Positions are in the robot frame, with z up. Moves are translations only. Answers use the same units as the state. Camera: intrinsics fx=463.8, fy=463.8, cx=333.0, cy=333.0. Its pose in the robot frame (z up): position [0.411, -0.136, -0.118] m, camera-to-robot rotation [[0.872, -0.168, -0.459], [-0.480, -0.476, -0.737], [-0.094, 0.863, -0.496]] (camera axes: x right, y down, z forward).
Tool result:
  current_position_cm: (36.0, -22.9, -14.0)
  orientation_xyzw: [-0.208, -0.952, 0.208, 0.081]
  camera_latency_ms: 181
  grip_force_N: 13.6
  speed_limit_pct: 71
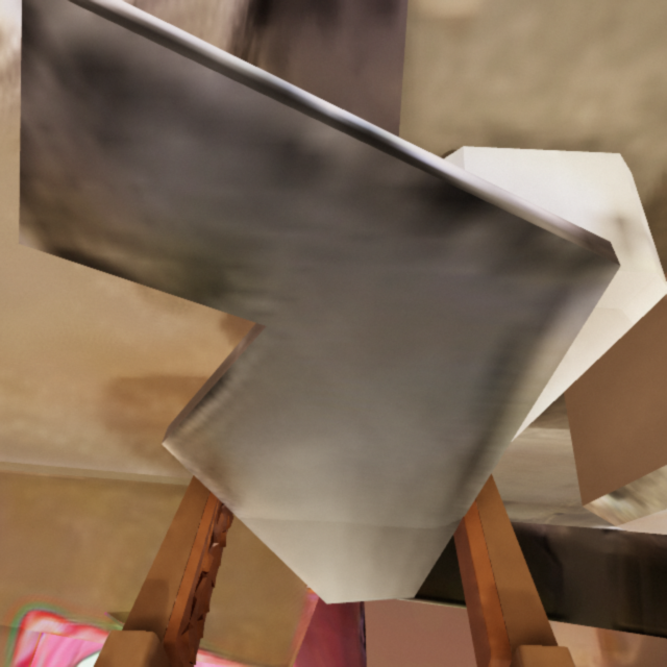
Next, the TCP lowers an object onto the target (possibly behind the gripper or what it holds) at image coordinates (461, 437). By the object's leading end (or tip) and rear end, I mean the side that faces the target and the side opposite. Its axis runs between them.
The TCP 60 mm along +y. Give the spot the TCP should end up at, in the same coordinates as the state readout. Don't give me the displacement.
(36.0, -16.9, -14.0)
